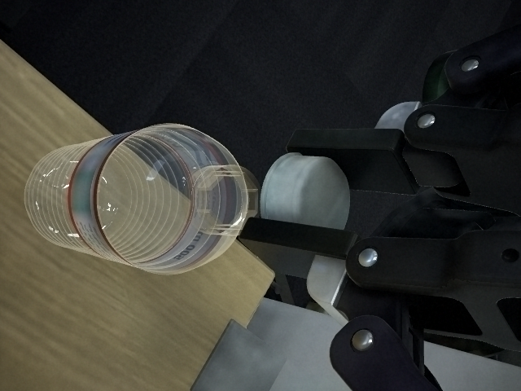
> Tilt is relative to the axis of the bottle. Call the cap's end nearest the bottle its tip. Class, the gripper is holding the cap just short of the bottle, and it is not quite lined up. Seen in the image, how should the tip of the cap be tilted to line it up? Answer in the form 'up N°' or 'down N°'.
down 3°
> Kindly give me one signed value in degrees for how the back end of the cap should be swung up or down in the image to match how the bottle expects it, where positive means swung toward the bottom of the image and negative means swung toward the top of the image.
-3°
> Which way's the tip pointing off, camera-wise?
Toward the camera.
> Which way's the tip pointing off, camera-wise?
Toward the camera.
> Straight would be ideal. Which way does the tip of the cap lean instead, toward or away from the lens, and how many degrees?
Toward the lens, 11°
